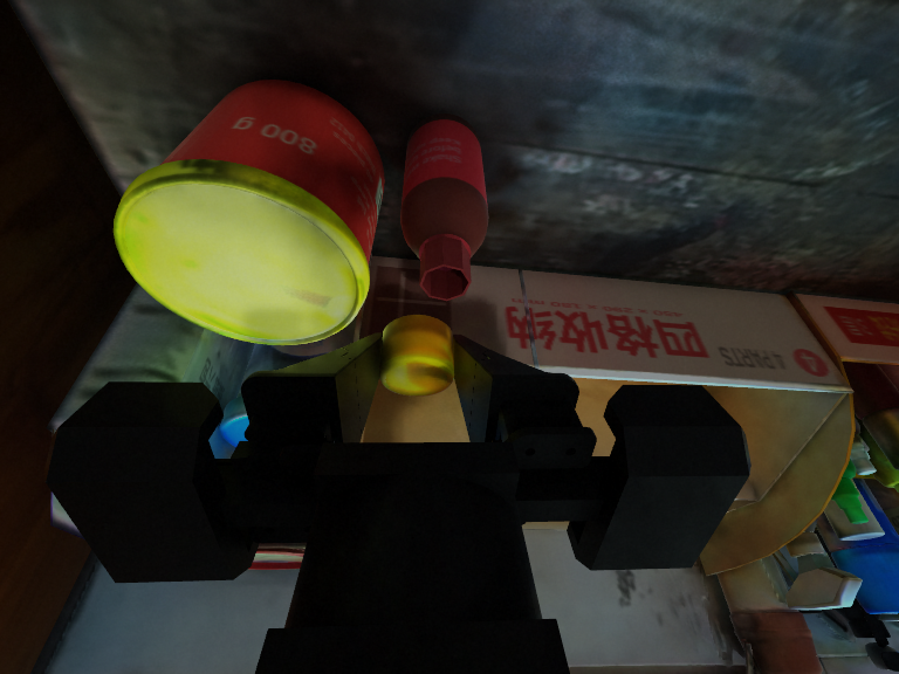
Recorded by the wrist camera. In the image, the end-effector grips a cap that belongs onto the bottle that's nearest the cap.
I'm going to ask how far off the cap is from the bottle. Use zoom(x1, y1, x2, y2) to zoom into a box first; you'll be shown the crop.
zoom(340, 230, 550, 440)
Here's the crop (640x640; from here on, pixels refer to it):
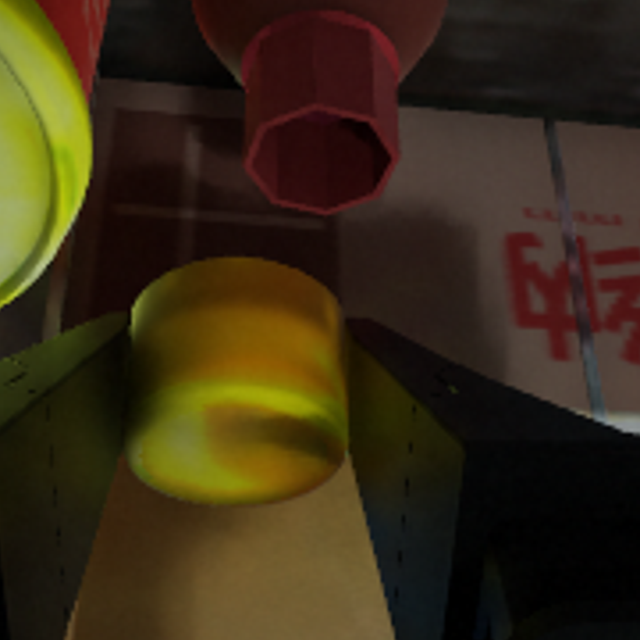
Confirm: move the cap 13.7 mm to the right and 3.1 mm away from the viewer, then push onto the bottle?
Yes. It's already straight, so go ahead.
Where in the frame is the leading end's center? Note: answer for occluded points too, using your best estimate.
(239, 316)
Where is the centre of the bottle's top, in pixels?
(321, 162)
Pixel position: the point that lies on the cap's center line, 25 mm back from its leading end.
(235, 450)
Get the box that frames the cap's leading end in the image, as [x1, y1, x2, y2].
[136, 250, 340, 374]
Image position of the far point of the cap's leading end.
(240, 374)
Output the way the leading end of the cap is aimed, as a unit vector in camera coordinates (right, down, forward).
[-0.02, -0.80, 0.60]
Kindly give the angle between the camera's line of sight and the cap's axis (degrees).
53 deg
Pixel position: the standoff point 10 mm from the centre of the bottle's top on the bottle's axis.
(321, 203)
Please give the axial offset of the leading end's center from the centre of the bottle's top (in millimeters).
37.8 mm
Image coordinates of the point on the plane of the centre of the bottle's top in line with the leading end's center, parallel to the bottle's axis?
(245, 148)
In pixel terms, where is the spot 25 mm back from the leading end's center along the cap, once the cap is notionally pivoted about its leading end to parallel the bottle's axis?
(233, 450)
